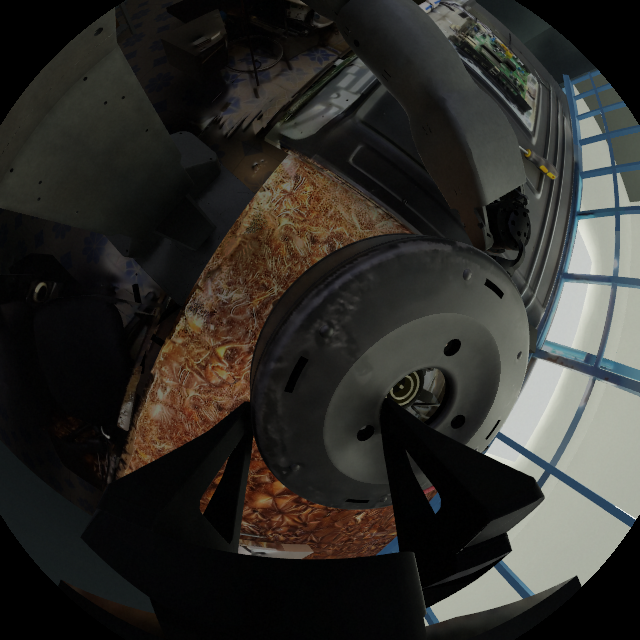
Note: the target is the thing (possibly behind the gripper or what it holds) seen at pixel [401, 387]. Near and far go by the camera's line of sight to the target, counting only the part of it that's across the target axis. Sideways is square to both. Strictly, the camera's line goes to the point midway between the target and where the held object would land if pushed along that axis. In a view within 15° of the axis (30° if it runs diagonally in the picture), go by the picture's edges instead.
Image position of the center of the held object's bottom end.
[398, 383]
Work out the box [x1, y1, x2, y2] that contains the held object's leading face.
[250, 233, 499, 478]
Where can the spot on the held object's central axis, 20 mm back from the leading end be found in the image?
[416, 403]
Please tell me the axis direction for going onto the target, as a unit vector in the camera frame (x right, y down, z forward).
[-0.21, -0.14, 0.97]
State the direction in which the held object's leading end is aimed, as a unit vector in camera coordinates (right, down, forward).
[-0.17, -0.28, 0.95]
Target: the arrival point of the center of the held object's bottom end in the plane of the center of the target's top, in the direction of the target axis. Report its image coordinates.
[387, 375]
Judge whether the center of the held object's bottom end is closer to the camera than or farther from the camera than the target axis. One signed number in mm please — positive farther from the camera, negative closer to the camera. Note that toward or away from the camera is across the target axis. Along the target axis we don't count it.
-14
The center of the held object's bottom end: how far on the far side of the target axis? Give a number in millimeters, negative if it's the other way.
-14
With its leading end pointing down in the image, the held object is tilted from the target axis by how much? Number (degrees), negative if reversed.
-8
